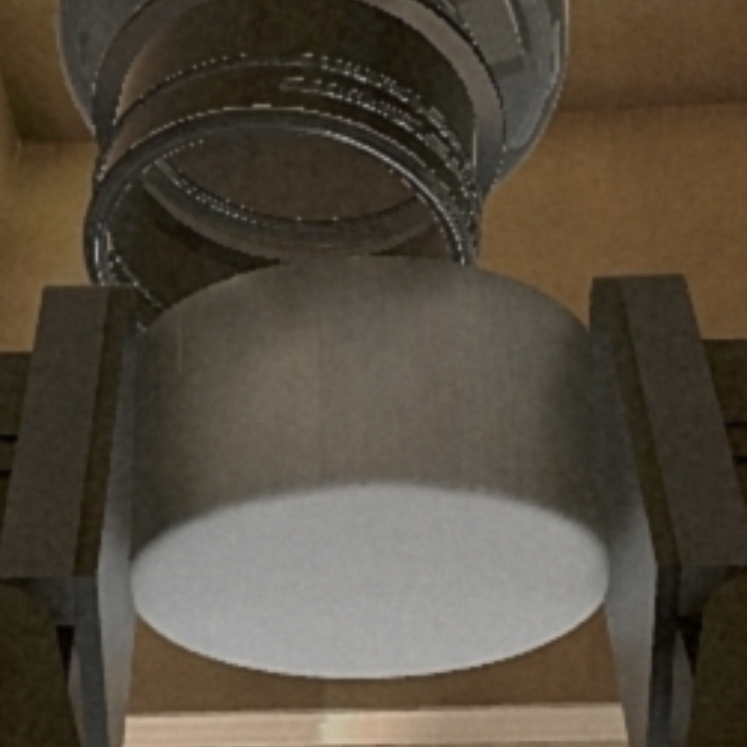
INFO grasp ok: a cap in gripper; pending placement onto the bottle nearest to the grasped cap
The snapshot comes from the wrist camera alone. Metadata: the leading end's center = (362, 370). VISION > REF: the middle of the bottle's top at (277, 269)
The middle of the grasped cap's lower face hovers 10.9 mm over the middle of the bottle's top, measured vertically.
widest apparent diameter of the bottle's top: 398 px
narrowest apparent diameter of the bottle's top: 286 px
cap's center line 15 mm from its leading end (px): (368, 548)
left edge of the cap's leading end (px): (128, 368)
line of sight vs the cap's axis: 63°
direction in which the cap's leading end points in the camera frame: [-0.02, -0.83, 0.56]
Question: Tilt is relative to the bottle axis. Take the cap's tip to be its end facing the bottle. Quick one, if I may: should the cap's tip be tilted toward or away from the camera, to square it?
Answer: Away
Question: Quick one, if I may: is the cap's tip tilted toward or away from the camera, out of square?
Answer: Toward
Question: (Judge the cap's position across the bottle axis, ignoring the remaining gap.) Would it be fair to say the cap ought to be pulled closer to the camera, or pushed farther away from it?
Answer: pushed
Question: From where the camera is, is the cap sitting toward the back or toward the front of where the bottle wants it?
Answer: front
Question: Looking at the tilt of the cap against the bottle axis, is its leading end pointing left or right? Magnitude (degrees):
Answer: left, 7°
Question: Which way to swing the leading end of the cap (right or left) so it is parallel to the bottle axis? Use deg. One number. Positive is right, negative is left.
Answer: +7
